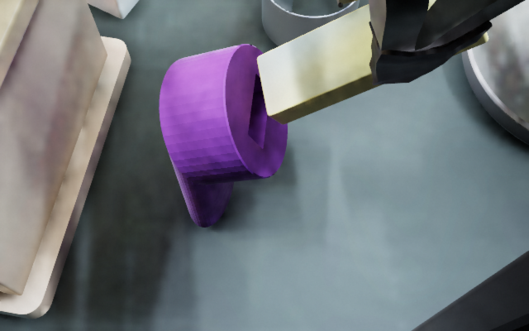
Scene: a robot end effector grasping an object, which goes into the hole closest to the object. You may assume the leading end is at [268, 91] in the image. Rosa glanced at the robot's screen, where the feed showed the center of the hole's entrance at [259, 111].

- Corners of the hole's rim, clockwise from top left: [255, 72], [270, 89], [263, 149], [247, 134]
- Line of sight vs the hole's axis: 64 deg
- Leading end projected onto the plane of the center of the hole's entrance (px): [252, 94]

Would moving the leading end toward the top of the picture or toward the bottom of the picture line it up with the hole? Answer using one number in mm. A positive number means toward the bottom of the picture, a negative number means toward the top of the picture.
6.7

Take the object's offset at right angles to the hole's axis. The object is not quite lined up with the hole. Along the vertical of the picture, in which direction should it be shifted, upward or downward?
Downward

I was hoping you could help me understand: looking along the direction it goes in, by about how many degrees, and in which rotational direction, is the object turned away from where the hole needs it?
10° counterclockwise

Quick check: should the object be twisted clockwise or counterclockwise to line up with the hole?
clockwise

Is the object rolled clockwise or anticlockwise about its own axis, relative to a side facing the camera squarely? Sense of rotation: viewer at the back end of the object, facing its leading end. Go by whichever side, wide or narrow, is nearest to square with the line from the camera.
Clockwise

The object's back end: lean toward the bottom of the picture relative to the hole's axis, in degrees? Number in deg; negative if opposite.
-12

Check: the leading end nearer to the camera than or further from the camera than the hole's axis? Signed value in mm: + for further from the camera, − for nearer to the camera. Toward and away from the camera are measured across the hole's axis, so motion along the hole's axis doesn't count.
-3.8

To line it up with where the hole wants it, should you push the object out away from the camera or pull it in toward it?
Push out

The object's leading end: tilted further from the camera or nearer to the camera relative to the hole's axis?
Nearer

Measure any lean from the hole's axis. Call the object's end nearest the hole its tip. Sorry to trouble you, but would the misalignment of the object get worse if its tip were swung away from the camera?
No

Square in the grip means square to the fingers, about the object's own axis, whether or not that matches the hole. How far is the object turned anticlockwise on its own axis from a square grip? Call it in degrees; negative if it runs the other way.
5
